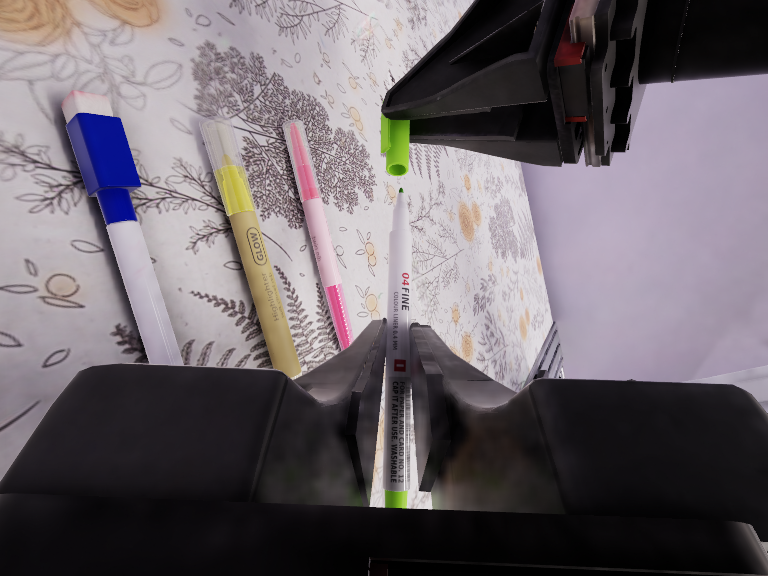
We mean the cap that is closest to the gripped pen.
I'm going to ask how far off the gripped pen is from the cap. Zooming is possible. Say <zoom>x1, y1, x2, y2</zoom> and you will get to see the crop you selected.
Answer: <zoom>340, 130, 480, 270</zoom>
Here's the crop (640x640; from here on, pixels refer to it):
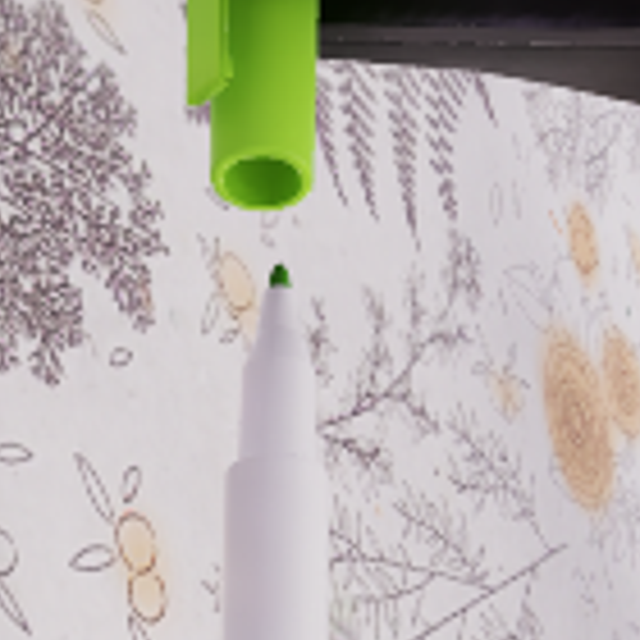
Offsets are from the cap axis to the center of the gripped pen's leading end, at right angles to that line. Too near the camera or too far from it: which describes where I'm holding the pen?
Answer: Too near the camera.
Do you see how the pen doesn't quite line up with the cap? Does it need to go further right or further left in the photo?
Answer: It needs to go further left.
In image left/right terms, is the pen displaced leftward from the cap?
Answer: No
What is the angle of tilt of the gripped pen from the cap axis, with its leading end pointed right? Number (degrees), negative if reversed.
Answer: -0.1
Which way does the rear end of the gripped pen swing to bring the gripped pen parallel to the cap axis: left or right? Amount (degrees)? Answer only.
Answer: Left, 0.1°
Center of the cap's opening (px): (261, 181)
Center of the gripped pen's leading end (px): (280, 263)
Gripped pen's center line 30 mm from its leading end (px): (275, 535)
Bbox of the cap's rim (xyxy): [222, 157, 301, 204]
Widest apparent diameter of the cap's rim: 78 px
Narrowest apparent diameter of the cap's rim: 47 px
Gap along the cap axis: 12.2 mm
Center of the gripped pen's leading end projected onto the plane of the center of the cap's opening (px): (282, 160)
